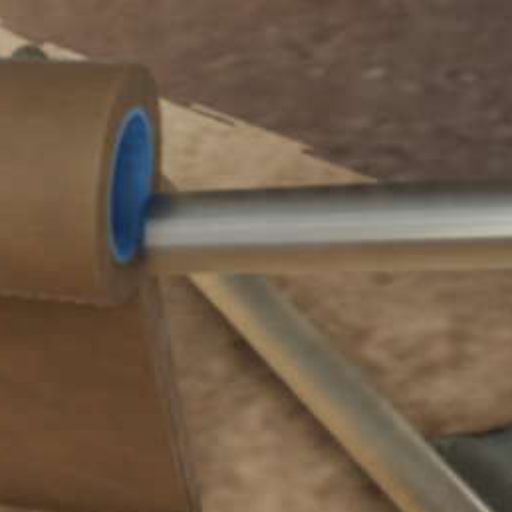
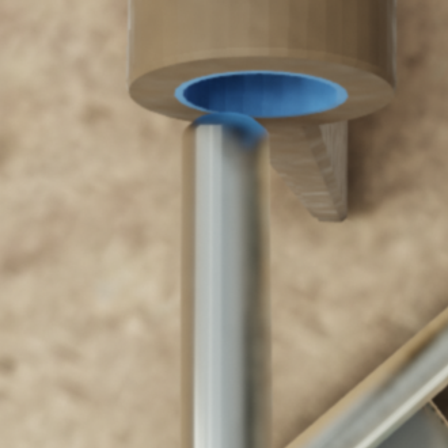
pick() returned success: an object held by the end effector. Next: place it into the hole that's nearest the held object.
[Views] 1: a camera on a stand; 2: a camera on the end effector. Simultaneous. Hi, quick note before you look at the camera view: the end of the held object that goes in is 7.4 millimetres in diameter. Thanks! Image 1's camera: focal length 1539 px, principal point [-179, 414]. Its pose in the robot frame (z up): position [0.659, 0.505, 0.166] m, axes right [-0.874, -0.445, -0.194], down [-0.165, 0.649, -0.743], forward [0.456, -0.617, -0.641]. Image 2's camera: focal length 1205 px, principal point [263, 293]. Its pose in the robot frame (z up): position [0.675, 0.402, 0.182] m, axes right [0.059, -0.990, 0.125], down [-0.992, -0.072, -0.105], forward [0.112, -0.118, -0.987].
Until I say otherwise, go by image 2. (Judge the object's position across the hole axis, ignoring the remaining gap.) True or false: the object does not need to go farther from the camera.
True

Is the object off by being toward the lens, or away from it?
Away from the lens, 3.1 mm.
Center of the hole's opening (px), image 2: [261, 96]
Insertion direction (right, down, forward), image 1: [-0.90, -0.13, 0.42]
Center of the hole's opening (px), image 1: [130, 185]
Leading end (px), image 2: [225, 124]
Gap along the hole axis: 1.6 mm
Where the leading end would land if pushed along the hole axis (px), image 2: [225, 105]

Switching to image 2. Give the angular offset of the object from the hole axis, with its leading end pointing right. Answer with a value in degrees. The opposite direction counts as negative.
-1

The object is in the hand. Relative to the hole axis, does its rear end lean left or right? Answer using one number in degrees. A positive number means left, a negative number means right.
-1
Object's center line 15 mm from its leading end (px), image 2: [225, 297]
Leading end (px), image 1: [143, 234]
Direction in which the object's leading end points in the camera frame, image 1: [-0.86, -0.03, 0.51]

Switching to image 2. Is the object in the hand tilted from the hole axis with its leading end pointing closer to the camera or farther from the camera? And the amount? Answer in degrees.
8 deg farther

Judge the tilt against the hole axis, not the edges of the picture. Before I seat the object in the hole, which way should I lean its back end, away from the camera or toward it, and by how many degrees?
Away from the camera, by 8 degrees.
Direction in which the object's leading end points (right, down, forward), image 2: [-0.01, -0.97, 0.24]
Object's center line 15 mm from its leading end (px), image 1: [310, 228]
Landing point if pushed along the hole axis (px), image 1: [125, 232]

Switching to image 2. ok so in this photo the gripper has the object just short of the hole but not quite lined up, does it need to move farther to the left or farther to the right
farther to the right

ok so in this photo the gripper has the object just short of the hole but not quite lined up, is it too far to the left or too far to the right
too far to the left

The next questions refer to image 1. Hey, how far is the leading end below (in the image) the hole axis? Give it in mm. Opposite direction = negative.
4.3

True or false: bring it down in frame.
False
